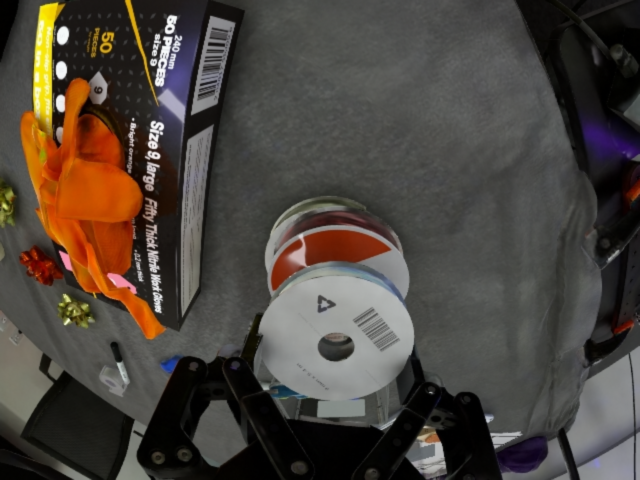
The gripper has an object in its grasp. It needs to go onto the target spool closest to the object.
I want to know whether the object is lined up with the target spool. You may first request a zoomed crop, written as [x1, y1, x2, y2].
[240, 150, 500, 410]
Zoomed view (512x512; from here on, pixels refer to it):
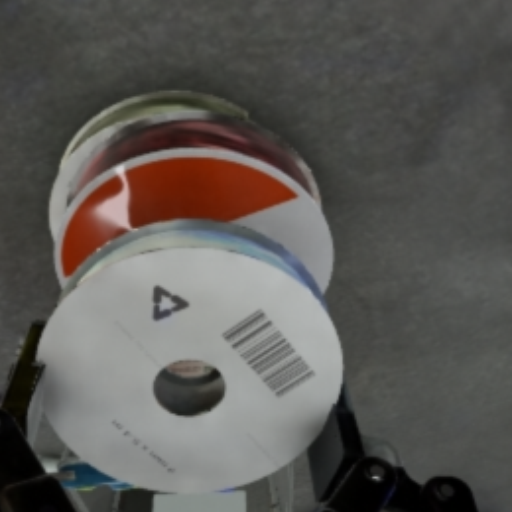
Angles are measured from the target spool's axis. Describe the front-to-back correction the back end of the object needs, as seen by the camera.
Leaning away from the camera
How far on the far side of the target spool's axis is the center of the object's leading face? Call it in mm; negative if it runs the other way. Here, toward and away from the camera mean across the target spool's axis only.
-6.3
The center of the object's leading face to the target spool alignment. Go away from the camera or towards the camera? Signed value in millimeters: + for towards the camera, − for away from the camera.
-6.3
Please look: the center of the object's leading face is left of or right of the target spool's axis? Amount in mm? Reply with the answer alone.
0.2 mm left
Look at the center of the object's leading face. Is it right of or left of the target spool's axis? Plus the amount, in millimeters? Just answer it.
0.2 mm left
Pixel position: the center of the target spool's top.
x=193, y=272
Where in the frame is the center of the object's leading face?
x=191, y=349
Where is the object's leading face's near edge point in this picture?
x=192, y=218
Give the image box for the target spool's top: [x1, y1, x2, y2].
[53, 151, 333, 360]
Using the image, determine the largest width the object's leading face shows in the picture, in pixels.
279
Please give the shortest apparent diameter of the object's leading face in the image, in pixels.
232
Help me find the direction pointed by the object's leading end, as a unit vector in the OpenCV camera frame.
[0.04, -0.29, 0.96]
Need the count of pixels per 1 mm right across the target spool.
2.9
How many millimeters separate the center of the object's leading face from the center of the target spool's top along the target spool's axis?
40.8 mm
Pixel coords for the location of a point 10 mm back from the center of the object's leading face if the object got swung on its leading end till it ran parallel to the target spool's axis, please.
x=190, y=376
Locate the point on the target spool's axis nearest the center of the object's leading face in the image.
x=191, y=363
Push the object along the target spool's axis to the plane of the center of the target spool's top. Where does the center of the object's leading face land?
x=193, y=258
